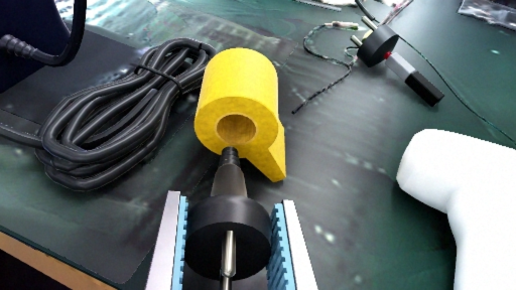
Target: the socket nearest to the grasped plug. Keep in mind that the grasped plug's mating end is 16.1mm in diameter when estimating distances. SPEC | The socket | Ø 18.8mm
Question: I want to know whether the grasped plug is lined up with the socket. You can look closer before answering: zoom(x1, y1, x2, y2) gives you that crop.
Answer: zoom(120, 70, 300, 250)
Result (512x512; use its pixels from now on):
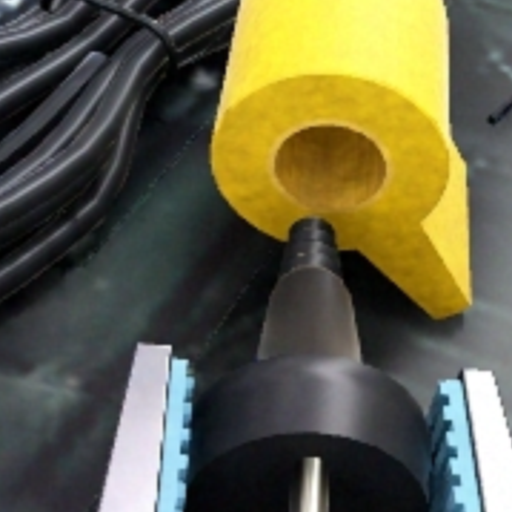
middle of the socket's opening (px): x=330, y=168
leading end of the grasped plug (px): x=312, y=226
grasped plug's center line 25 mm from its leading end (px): x=309, y=319
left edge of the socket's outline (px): x=273, y=162
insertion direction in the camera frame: [0.02, -0.70, 0.72]
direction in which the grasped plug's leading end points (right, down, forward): [-0.04, -0.57, 0.82]
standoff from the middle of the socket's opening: 2.4 mm
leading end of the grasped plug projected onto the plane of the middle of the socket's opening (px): x=313, y=217
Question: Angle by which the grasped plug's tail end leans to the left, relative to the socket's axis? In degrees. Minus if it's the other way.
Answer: -3
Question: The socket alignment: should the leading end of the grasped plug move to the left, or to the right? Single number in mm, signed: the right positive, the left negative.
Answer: 2.1
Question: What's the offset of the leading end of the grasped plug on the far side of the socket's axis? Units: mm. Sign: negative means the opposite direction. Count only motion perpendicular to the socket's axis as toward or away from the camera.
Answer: 11.9
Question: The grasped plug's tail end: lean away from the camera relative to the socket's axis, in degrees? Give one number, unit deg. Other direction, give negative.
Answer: -10
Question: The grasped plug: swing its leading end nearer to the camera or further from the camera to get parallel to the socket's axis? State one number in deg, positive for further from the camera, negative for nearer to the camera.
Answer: -10
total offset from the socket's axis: 12.1 mm
